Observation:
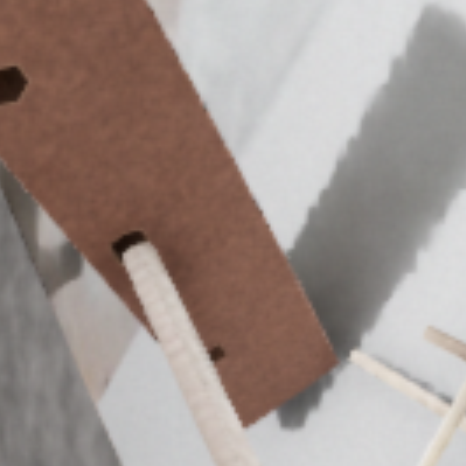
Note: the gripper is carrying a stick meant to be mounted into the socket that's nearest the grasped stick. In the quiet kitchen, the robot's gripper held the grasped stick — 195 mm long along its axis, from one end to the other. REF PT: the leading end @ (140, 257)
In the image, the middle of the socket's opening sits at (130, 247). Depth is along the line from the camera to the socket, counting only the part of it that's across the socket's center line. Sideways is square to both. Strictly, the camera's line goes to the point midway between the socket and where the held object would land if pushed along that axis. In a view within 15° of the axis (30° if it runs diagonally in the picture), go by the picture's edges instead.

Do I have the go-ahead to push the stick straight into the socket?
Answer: No. Swing the stick's tail end 5.7° right and 5.8° to the far side, pivoting on its leading end. Then push it straight in.
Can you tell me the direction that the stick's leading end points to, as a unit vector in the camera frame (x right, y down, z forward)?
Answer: [-0.30, -0.65, 0.70]
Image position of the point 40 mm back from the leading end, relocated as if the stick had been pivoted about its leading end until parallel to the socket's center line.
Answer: (241, 410)
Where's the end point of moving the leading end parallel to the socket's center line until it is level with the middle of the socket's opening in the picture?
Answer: (132, 245)
